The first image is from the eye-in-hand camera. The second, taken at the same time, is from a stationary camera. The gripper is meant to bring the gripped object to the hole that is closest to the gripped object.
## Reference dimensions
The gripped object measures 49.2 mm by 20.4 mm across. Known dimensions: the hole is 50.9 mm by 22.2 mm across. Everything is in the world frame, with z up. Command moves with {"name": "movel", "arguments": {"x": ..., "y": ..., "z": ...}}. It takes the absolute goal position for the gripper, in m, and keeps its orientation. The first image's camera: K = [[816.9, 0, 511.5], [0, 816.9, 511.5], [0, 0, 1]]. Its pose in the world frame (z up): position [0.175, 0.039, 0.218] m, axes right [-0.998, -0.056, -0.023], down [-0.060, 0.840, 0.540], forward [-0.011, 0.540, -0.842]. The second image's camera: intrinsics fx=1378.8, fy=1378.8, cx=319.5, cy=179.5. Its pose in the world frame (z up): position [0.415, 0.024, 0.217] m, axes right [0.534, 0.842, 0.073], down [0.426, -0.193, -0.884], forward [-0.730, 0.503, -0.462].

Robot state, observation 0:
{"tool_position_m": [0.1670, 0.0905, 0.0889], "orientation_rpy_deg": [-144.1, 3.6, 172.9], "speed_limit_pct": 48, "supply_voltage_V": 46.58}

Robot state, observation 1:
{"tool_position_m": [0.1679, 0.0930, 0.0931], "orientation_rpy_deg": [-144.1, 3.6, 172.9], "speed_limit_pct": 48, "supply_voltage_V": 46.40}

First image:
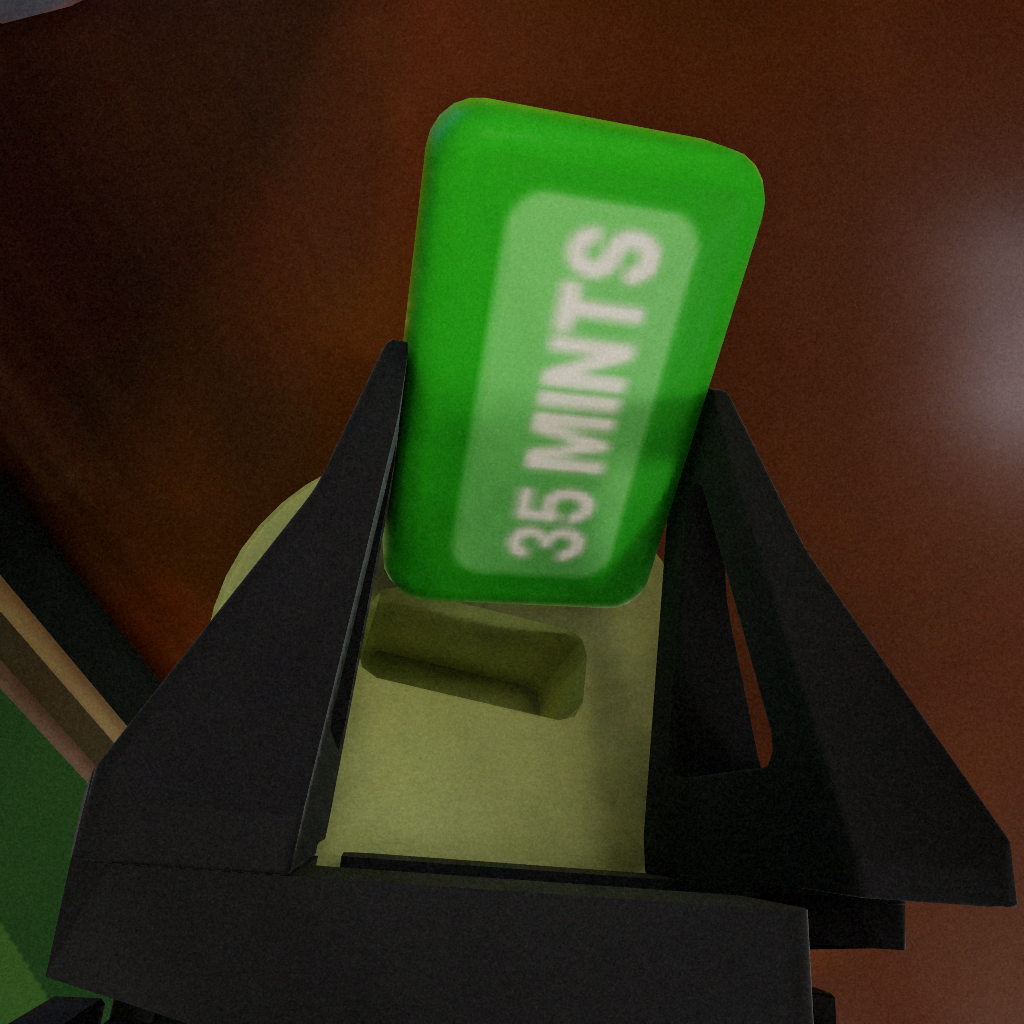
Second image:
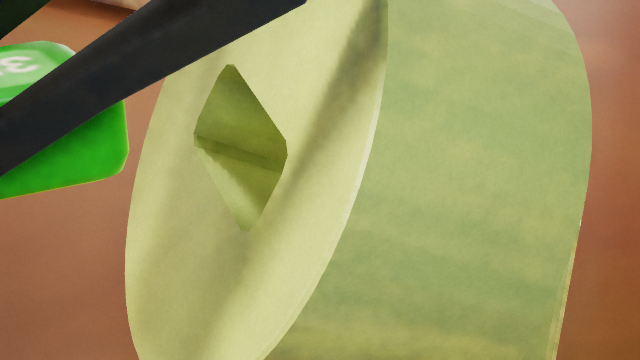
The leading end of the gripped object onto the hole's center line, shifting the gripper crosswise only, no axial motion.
{"name": "movel", "arguments": {"x": 0.1664, "y": 0.0934, "z": 0.0931}}
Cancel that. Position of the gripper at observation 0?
[0.1670, 0.0905, 0.0889]
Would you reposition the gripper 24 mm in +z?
{"name": "movel", "arguments": {"x": 0.1679, "y": 0.0930, "z": 0.1171}}
